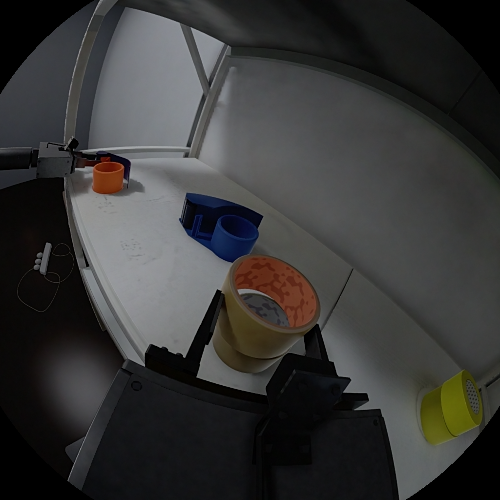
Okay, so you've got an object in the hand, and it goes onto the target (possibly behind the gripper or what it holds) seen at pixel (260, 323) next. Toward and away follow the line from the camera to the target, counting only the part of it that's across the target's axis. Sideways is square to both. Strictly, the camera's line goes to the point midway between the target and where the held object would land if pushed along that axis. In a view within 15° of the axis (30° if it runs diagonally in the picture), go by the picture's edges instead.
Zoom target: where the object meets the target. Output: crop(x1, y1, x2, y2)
crop(140, 230, 320, 410)
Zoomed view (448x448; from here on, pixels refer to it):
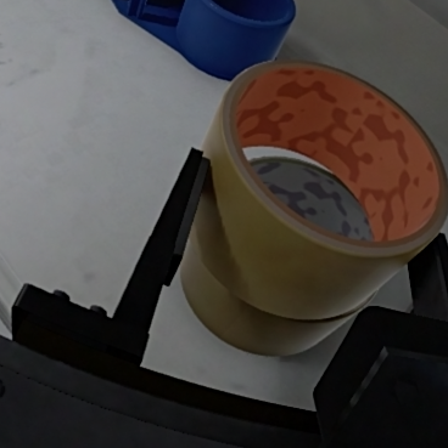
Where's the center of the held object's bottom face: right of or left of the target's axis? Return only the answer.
Left
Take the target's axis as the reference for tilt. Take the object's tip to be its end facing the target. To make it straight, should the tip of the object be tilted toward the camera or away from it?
The tip should be tilted 2° away from the camera.
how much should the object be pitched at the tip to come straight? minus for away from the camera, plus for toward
-2°
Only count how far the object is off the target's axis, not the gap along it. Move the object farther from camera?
Yes
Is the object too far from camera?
No
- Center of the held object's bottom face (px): (289, 219)
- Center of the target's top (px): (301, 231)
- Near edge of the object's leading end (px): (229, 292)
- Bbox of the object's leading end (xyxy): [181, 137, 384, 320]
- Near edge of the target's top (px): (248, 299)
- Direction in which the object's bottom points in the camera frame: [-0.37, 0.75, 0.54]
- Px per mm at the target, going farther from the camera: 1.8
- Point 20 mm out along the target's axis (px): (320, 206)
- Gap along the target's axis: 14.5 mm
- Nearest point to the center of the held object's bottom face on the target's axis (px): (315, 213)
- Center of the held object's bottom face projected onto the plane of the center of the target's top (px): (276, 237)
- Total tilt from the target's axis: 2 degrees
